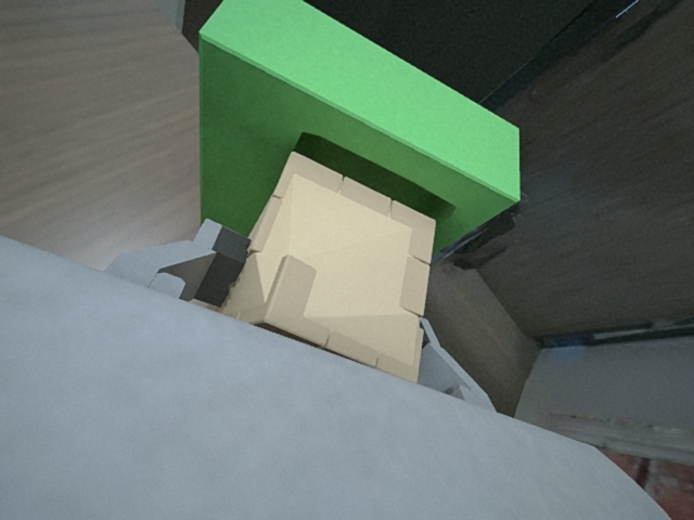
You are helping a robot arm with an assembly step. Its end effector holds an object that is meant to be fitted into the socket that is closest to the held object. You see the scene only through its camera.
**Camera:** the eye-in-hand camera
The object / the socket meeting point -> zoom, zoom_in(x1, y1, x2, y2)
zoom_in(180, 90, 500, 410)
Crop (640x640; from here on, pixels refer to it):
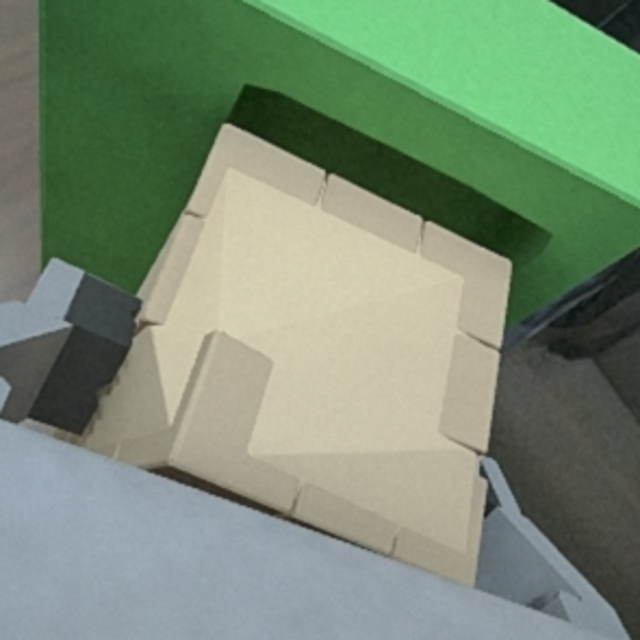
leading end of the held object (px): [317, 266]
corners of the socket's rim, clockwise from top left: [238, 71], [567, 234], [404, 354], [171, 258]
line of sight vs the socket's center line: 55°
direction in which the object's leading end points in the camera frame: [0.23, -0.86, 0.45]
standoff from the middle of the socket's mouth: 2.8 mm
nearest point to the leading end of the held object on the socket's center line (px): [338, 259]
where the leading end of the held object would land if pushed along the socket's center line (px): [321, 255]
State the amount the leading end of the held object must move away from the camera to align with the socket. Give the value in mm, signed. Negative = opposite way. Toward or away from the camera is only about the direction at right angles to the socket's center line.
-4.4
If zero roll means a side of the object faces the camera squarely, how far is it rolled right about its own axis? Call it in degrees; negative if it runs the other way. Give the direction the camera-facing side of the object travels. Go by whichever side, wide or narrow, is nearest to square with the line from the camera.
13
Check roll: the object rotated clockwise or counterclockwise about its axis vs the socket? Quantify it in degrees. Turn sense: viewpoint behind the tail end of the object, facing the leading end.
1° clockwise
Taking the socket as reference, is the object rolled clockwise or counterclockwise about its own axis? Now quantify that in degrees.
1° clockwise
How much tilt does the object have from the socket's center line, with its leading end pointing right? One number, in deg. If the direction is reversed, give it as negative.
0
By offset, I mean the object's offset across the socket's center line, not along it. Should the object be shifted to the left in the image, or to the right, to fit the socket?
It should be shifted to the right.
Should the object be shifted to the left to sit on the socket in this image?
No
